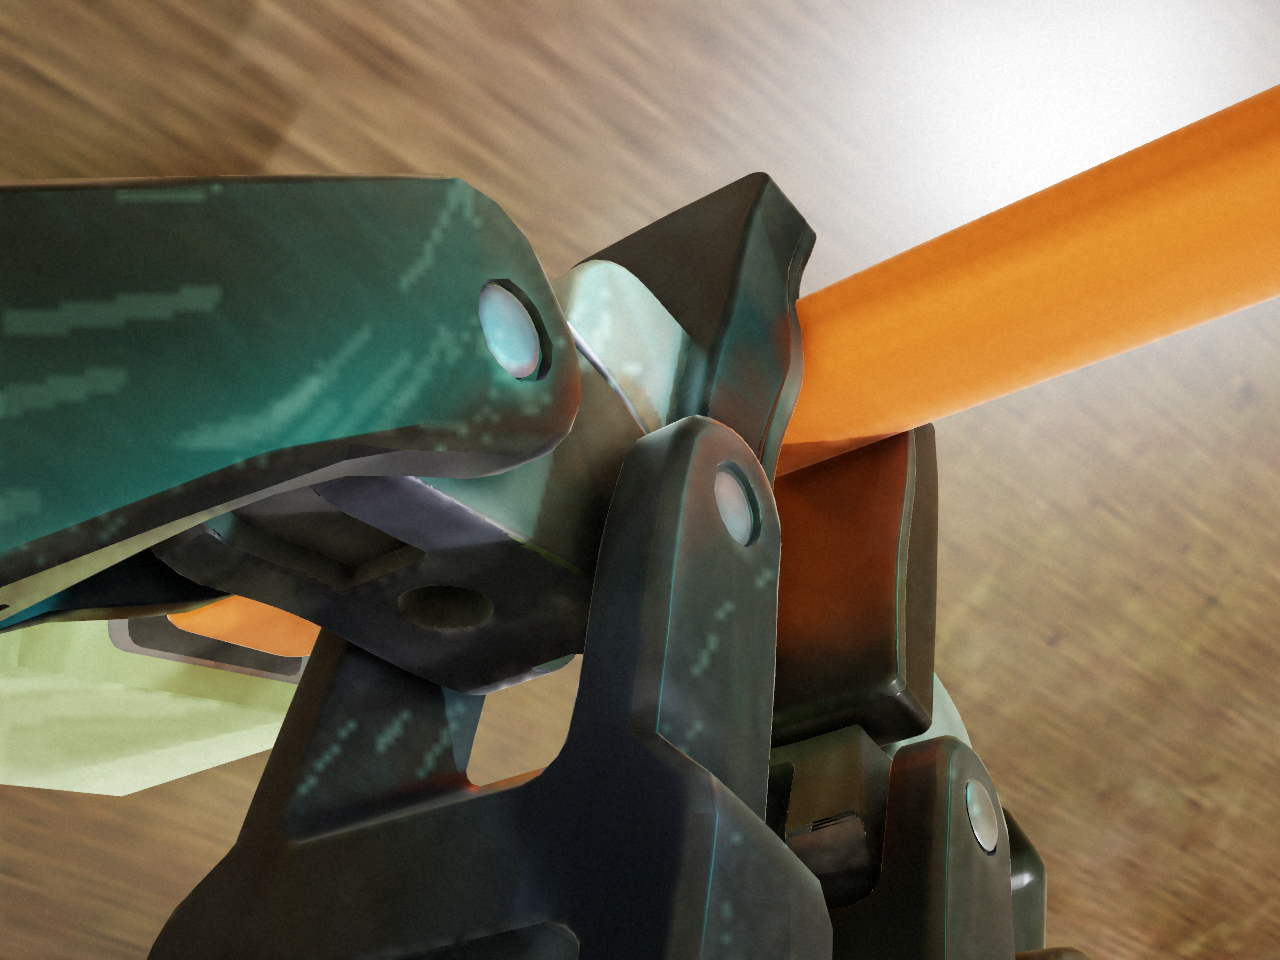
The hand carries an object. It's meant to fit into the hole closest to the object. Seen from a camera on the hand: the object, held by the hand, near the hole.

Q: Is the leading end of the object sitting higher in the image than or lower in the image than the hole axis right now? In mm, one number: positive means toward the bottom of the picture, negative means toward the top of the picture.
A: 0

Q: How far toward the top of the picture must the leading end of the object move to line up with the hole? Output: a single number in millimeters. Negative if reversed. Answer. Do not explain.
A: 0

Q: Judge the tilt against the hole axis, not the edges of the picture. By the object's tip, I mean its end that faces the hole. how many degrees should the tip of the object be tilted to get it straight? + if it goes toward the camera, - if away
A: -3.5°

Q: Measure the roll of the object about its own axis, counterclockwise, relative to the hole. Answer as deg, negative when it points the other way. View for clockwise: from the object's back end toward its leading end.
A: -1.3
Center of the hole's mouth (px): x=220, y=627
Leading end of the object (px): x=228, y=621
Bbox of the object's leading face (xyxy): [156, 576, 293, 663]
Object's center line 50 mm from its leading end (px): x=581, y=477
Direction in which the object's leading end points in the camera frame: [-0.81, 0.32, 0.49]
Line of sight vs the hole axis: 38.1°
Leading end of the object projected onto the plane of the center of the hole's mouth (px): x=220, y=625
